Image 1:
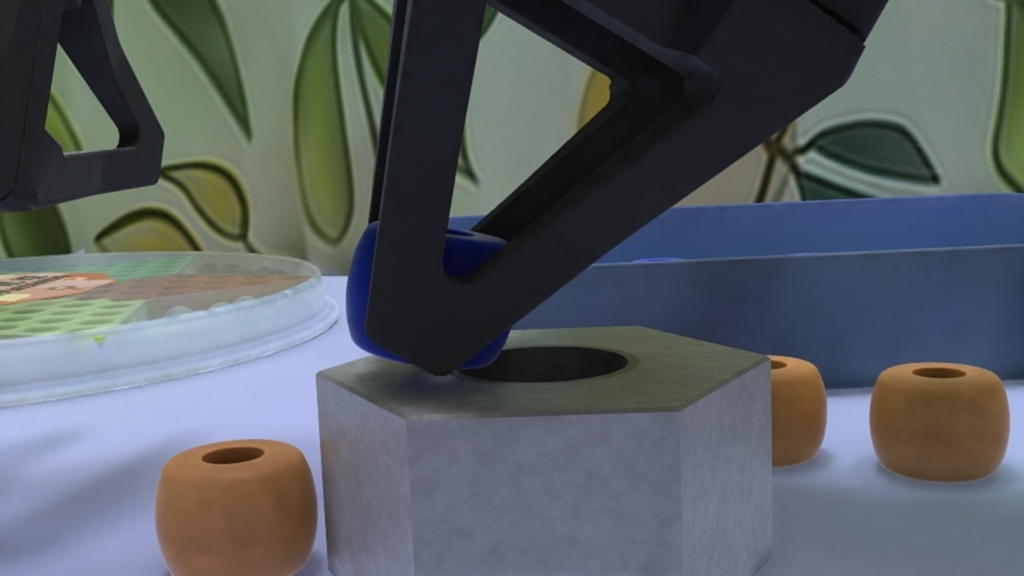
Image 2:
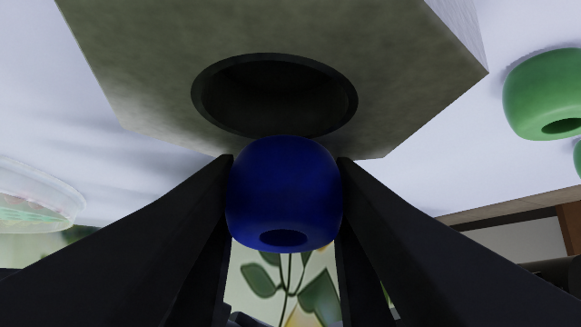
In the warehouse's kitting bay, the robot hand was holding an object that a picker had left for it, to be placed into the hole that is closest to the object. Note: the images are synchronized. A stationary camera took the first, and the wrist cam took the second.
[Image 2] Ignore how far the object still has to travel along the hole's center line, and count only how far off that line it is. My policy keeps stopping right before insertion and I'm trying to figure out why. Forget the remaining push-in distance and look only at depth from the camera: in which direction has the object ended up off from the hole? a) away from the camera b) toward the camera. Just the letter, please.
a
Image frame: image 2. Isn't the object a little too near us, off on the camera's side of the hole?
No
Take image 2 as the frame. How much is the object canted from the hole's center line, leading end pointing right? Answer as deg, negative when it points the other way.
-0.3
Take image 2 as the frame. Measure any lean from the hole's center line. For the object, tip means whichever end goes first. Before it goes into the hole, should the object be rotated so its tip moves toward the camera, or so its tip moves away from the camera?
It should be rotated so its tip moves toward the camera.
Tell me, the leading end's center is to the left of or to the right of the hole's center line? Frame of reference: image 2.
right
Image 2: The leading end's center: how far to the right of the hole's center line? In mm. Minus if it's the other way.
3
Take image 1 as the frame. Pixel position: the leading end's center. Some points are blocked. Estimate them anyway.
(422, 354)
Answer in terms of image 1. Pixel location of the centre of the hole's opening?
(541, 363)
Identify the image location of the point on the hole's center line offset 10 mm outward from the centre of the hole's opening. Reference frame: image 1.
(539, 306)
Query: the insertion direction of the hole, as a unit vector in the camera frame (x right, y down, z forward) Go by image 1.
[0.04, 0.99, 0.14]
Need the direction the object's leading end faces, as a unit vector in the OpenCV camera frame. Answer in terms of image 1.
[-0.16, 0.98, 0.12]
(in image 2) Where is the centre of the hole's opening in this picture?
(275, 106)
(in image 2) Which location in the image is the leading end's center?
(285, 160)
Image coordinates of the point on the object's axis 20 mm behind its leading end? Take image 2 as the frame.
(283, 233)
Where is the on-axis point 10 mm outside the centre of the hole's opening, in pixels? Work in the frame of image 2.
(272, 151)
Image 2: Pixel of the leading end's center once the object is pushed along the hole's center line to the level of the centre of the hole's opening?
(285, 147)
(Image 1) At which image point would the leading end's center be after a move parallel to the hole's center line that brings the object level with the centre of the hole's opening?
(423, 375)
